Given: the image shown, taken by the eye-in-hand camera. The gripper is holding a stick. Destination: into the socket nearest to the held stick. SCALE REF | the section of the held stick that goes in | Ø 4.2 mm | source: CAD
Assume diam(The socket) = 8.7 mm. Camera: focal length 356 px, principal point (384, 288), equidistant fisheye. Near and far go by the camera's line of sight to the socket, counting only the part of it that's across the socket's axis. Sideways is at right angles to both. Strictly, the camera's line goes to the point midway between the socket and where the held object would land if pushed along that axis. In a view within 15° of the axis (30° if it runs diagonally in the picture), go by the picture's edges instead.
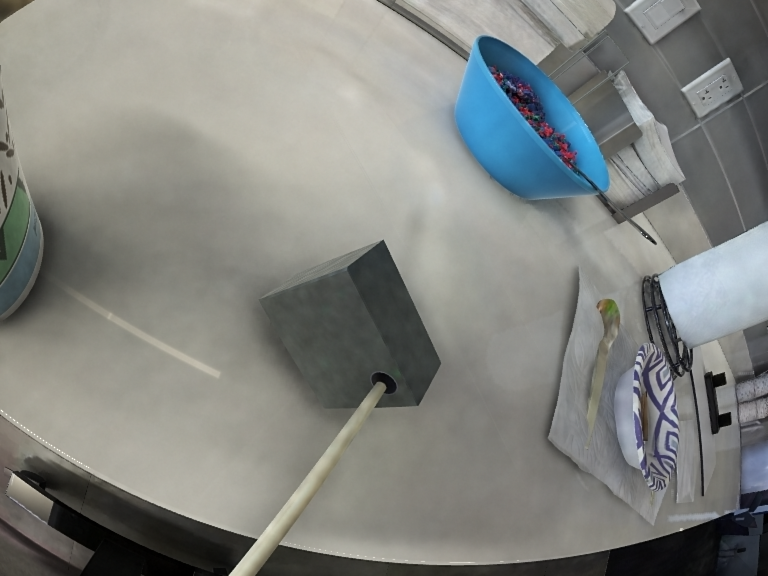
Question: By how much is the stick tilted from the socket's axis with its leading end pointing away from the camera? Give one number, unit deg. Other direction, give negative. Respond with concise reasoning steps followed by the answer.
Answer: If it were straight, the stick would be seen about 50° from end-on
It's seen about 62° from end-on
Its tail end leans 62 - 50 = 12° further from the camera, so its leading end points nearer to the camera
So: -12

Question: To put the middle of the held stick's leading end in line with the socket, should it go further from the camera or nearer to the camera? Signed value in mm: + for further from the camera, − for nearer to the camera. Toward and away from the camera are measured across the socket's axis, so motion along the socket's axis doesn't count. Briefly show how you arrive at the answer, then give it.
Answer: Leading end at (382, 384), socket at (383, 383)
Gap along the axis ≈ 0.7 mm
Pushed straight in, it lands at (383, 382)
Its miss has a component of 0.1 px nearer to the camera
Scale that way ≈ 2.05 px/mm
Offset = 0.1 / 2.05 = 0.0 mm
So: 0.0

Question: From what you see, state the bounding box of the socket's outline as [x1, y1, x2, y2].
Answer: [371, 372, 396, 393]

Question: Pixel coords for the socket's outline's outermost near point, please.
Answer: (389, 375)

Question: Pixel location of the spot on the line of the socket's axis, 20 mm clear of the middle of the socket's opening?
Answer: (352, 427)

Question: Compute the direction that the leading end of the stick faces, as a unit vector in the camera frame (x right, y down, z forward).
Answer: [0.49, -0.57, 0.66]

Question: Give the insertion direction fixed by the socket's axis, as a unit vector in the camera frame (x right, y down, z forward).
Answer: [0.43, -0.44, 0.79]
